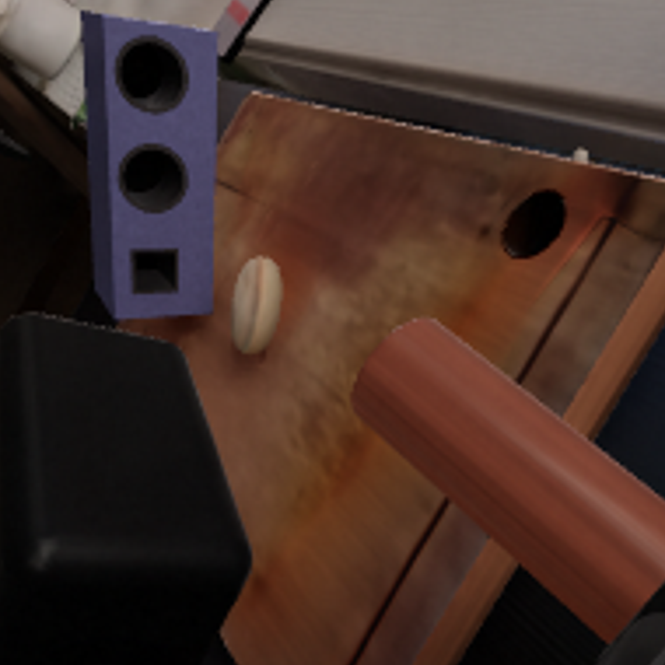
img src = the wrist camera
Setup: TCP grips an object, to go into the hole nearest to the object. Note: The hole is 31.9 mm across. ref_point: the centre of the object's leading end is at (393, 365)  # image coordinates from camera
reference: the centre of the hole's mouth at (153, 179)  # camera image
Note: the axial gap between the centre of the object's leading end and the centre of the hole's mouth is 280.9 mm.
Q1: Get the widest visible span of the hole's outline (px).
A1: 60 px
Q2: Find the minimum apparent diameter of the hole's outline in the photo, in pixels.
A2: 57 px
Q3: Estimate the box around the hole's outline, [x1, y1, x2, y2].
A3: [123, 149, 182, 207]
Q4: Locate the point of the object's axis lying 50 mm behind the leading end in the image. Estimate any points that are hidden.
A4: (547, 495)
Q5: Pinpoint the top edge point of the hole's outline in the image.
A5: (148, 149)
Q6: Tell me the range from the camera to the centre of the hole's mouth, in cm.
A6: 44.0 cm
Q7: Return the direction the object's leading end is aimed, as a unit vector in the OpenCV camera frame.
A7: [-0.71, -0.60, 0.38]
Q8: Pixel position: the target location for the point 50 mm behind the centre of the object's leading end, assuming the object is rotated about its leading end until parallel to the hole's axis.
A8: (520, 465)
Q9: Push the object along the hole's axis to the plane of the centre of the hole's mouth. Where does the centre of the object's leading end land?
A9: (126, 155)
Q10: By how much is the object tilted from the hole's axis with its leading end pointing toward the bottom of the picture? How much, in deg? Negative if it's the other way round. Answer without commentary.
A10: -19
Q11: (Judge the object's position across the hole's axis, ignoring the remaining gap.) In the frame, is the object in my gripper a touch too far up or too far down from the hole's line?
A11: up
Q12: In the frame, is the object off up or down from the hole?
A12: up
